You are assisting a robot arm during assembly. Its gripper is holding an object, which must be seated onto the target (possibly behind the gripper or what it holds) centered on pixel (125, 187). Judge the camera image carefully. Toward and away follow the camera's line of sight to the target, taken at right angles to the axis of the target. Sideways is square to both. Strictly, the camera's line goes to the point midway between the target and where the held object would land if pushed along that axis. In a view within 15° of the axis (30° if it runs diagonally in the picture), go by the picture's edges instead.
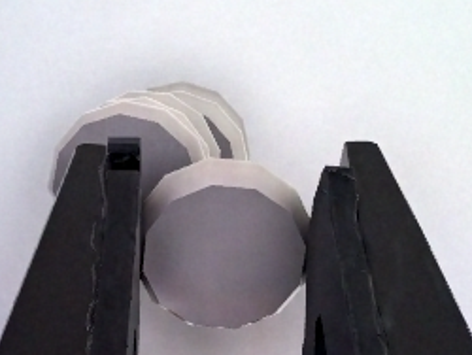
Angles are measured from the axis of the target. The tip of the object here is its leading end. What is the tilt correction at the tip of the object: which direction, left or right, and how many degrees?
Right, 13°

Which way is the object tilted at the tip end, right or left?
Left

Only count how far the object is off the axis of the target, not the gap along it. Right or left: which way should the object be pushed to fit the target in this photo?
It should be pushed to the left.

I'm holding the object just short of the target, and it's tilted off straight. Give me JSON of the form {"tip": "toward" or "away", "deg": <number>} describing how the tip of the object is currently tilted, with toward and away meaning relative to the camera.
{"tip": "toward", "deg": 5}

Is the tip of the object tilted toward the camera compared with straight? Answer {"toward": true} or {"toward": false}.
{"toward": true}

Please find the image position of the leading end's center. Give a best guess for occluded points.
(222, 234)

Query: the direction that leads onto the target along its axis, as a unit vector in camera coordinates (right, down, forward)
[0.14, -0.18, 0.97]

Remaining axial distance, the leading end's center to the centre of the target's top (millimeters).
8.0 mm

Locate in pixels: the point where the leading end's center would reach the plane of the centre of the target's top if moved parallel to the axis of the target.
(233, 209)

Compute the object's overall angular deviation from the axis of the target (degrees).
14
